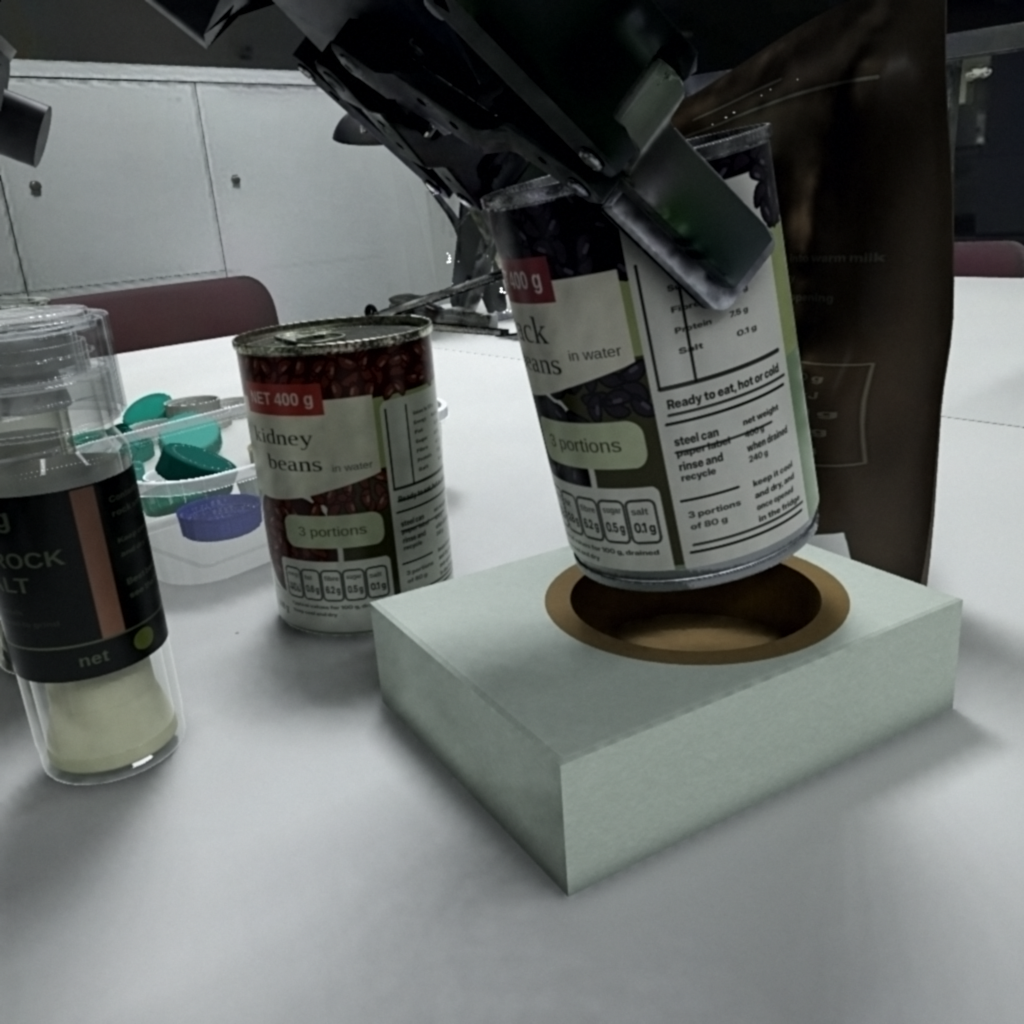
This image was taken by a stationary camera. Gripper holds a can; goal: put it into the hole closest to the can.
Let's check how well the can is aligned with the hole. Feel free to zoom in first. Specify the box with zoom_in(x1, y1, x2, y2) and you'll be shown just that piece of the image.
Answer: zoom_in(380, 130, 1000, 750)
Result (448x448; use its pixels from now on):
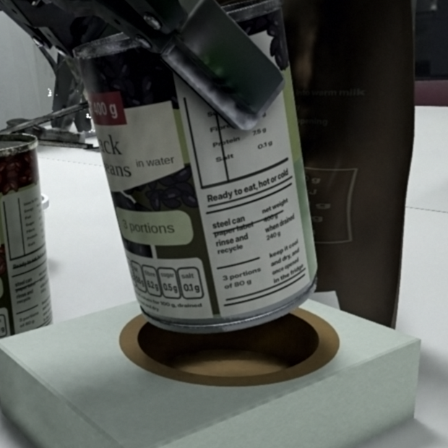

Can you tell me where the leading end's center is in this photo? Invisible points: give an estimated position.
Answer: (226, 291)

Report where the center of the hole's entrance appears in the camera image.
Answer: (225, 335)

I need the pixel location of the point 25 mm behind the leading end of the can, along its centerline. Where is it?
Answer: (215, 235)

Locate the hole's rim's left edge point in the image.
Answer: (137, 334)

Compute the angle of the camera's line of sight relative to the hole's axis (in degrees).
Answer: 66

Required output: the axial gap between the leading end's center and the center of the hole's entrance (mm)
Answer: 20

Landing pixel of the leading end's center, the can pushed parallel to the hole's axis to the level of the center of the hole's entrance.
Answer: (226, 336)

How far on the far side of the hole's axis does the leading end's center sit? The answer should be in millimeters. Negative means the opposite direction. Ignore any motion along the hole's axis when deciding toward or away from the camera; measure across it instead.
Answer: -1

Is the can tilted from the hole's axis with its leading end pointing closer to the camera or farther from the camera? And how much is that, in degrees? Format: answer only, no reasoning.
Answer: 4° farther

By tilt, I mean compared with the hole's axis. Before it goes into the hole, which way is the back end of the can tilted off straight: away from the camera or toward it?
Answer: The back end is tilted 4° toward the camera.

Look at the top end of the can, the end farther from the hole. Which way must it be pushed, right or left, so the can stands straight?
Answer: Right

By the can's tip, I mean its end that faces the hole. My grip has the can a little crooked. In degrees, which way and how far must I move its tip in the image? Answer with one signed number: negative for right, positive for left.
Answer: 9°
